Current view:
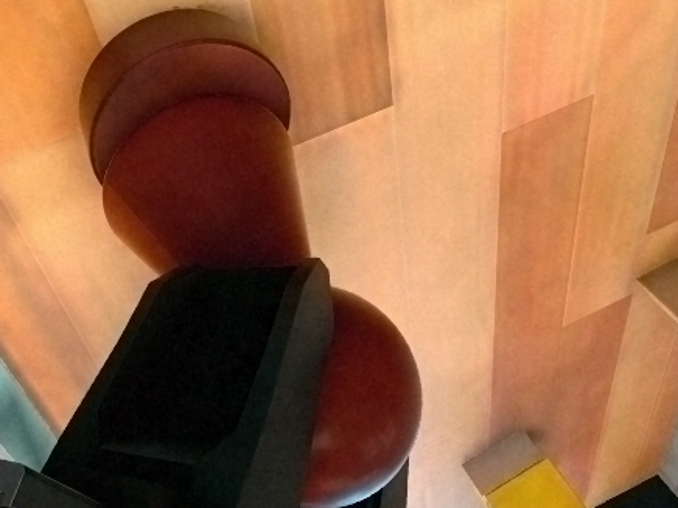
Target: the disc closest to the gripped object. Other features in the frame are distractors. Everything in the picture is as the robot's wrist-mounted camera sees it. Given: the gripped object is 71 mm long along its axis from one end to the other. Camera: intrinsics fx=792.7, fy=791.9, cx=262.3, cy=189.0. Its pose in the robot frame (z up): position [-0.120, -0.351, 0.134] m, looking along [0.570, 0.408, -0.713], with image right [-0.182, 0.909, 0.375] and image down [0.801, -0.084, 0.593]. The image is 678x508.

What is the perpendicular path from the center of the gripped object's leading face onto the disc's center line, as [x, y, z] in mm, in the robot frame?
[-9.6, -1.9, 0.0]
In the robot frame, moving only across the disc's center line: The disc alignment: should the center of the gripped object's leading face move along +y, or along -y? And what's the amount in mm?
-y, 1.9 mm
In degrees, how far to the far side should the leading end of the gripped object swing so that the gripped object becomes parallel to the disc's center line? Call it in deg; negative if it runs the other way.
-1
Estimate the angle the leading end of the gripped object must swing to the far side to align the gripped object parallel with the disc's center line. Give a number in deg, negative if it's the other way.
-1
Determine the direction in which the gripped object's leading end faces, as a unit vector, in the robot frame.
[0.01, 0.01, -1.00]
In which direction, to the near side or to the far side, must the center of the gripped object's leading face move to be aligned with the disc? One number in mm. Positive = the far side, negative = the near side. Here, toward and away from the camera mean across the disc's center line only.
-9.2
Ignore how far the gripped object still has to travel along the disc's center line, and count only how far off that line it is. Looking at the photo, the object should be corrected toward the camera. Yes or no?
Yes
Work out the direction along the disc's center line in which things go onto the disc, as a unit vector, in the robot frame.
[0.00, 0.00, -1.00]
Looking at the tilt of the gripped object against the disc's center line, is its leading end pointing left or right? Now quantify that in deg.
0°
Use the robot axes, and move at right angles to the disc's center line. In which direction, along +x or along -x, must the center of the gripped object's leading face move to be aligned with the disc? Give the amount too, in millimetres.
-x, 9.6 mm
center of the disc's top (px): (196, 137)
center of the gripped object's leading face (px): (199, 179)
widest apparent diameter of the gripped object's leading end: 199 px
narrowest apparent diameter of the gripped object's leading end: 150 px
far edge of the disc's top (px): (233, 204)
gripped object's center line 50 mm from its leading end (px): (302, 370)
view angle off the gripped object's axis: 41°
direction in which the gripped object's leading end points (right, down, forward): [-0.37, -0.59, 0.72]
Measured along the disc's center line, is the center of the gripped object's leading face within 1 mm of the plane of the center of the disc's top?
yes
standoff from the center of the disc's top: 0.5 mm
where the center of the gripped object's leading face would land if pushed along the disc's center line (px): (198, 177)
